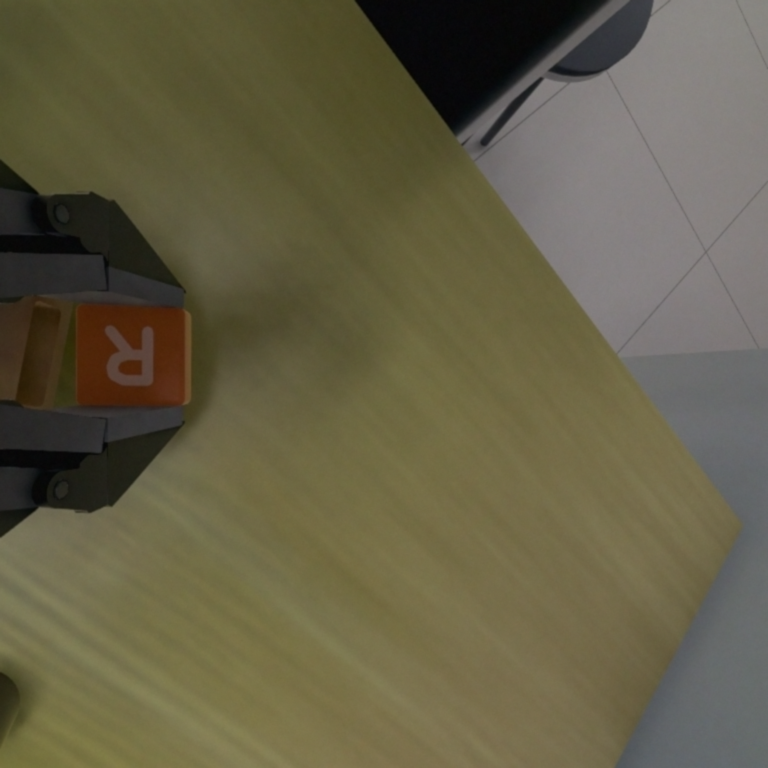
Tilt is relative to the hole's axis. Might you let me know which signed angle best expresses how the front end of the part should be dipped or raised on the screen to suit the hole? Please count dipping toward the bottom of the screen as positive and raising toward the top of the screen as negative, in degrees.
-8°
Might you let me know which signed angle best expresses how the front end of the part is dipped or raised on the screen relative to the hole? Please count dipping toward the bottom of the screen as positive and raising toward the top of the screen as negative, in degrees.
+8°
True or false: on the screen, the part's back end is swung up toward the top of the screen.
True
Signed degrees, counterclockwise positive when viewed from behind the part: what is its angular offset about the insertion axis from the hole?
+4
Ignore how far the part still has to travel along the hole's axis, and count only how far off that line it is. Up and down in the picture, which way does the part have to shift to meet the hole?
Down
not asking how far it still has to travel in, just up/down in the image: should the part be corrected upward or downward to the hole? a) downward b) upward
a
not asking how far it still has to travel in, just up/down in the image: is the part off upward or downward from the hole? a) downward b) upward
b
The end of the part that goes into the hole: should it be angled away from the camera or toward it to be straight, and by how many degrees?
Away from the camera, 5°
